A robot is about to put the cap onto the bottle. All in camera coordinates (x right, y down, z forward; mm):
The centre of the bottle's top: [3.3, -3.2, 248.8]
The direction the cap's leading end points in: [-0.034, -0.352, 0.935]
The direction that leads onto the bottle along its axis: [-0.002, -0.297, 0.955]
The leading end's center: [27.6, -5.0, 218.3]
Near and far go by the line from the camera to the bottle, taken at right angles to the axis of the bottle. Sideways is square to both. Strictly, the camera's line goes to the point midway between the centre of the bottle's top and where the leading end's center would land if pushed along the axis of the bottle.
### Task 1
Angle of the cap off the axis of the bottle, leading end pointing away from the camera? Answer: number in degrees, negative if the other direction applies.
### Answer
-4
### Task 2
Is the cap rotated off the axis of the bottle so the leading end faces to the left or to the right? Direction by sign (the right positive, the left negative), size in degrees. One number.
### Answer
-1
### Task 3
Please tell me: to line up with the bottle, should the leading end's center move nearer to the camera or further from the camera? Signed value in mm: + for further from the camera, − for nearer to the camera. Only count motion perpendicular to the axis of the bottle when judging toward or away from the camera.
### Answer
4.8
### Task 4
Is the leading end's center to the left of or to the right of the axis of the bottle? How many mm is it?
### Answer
Right, 26.0 mm
